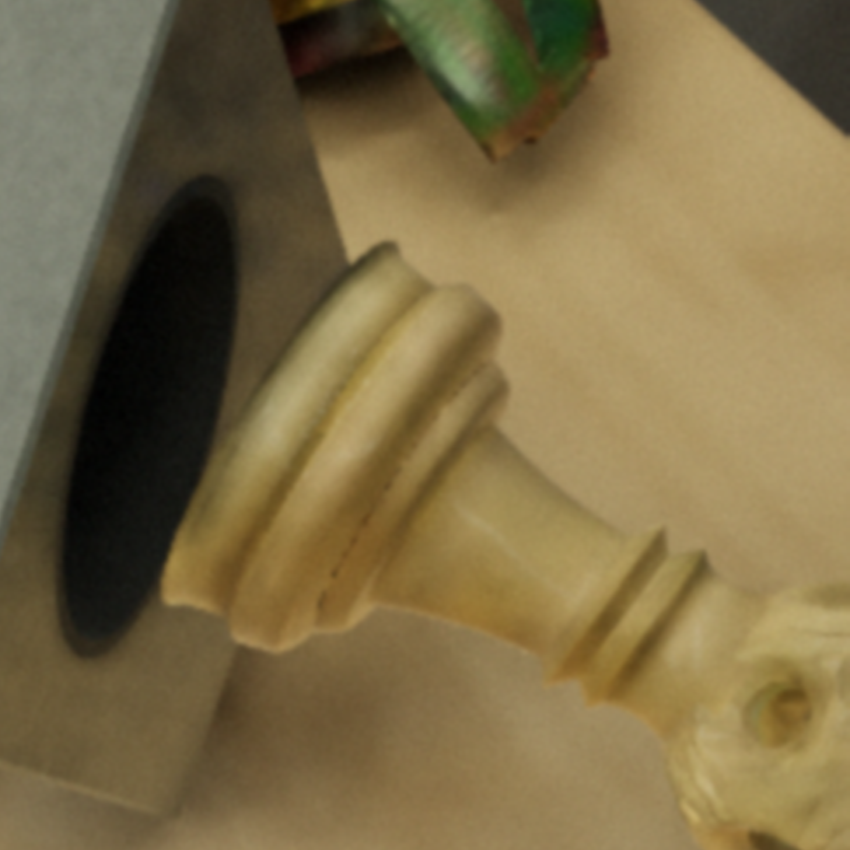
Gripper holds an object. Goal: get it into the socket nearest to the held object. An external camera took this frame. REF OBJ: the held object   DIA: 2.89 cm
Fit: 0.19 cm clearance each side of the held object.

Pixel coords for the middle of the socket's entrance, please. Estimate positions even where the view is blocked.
[153, 427]
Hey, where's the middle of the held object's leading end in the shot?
[278, 431]
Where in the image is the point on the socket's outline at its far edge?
[209, 438]
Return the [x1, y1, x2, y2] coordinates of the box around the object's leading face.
[160, 241, 399, 604]
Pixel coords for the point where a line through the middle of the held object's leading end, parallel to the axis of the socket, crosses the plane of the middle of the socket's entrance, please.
[163, 408]
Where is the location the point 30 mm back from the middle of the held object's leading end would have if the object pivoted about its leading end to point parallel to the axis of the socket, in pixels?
[739, 524]
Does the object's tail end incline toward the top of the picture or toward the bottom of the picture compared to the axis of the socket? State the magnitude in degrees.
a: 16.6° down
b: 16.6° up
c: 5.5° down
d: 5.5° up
a
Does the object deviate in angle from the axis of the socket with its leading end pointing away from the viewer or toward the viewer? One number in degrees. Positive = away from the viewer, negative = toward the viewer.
-0.6
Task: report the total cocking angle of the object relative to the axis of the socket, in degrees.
16.6°
